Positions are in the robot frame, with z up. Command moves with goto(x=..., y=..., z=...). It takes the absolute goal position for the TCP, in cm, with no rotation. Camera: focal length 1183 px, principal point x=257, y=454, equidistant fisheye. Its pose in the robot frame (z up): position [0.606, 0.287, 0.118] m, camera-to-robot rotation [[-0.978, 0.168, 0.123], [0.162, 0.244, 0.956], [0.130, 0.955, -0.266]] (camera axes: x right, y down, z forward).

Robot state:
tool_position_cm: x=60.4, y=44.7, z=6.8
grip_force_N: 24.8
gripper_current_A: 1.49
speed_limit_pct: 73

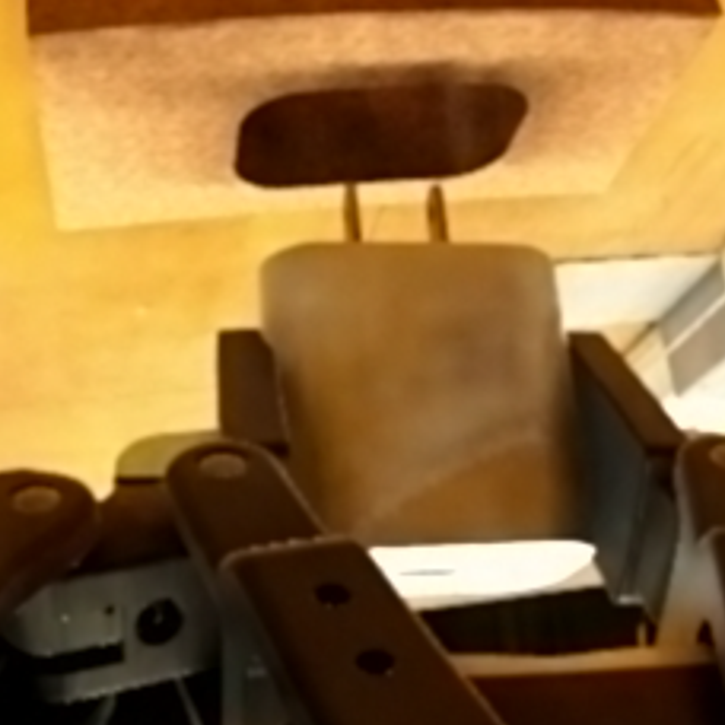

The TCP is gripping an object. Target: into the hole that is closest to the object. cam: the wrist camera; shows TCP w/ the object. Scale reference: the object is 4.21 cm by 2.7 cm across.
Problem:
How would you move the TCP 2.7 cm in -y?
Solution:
goto(x=60.4, y=42.0, z=6.8)
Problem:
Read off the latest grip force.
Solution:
24.8 N
